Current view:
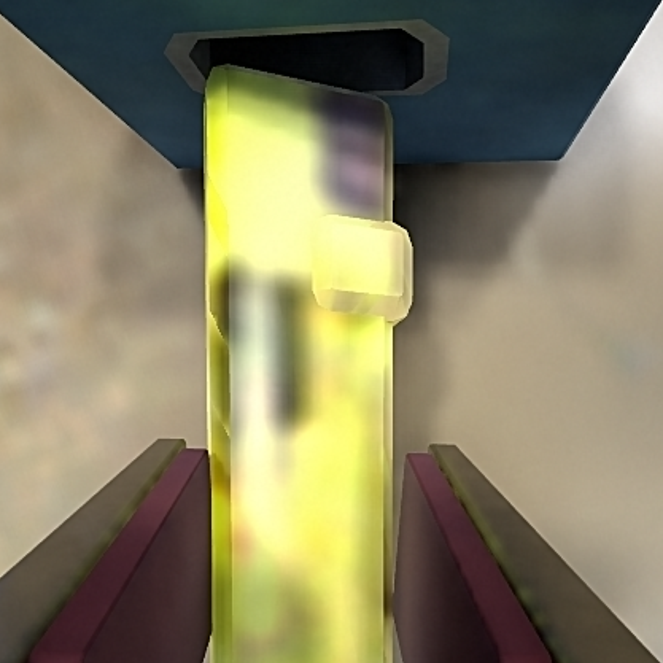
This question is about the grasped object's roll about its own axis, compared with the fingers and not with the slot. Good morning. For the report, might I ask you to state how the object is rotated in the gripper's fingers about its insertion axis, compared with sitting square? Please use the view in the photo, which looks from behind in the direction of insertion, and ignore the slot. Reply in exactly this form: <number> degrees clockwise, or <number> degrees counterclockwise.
15 degrees clockwise
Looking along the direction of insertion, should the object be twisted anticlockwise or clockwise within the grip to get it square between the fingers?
anticlockwise
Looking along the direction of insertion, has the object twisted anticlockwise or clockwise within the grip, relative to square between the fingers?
clockwise
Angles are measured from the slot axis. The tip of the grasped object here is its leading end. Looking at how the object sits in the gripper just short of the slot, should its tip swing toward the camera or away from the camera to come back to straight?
Its tip should swing 12° toward the camera.
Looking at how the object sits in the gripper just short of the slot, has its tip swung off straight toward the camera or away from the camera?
Its tip has swung 12° away from the camera.
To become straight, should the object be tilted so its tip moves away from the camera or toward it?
It should be tilted so its tip moves toward the camera.
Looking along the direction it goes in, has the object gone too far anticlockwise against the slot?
No
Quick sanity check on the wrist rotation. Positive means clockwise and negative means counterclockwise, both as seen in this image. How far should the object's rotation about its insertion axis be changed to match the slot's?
-25°
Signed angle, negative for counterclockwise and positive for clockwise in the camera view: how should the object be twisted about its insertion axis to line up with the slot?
-25°
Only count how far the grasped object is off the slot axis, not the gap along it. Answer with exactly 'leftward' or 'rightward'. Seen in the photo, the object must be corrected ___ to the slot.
rightward
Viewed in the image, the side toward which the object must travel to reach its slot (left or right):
Right
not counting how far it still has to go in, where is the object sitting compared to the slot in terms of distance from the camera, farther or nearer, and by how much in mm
farther, 2 mm
